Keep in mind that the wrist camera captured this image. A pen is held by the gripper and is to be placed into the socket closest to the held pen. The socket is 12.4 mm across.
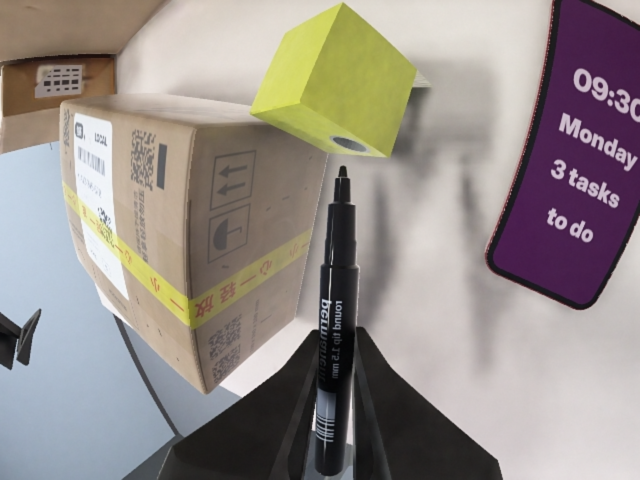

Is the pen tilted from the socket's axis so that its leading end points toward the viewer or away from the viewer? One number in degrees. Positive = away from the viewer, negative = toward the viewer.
+2

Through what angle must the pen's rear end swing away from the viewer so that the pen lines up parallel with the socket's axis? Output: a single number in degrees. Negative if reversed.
+2

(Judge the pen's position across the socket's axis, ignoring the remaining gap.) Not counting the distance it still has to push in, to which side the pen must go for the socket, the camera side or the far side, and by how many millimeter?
To the camera side, 4.0 mm.

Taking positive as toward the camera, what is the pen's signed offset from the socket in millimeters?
-4.0 mm

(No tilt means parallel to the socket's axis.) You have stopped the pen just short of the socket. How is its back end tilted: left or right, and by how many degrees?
Right, 17°

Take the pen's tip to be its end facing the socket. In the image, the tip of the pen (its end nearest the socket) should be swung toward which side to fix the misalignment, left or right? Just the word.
right
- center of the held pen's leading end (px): [343, 164]
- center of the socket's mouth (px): [349, 144]
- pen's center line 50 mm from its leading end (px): [338, 301]
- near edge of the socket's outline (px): [351, 140]
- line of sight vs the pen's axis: 78 degrees
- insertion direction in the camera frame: [0.33, -0.94, -0.08]
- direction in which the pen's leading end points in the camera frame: [0.03, -1.00, -0.05]
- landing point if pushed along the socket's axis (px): [349, 147]
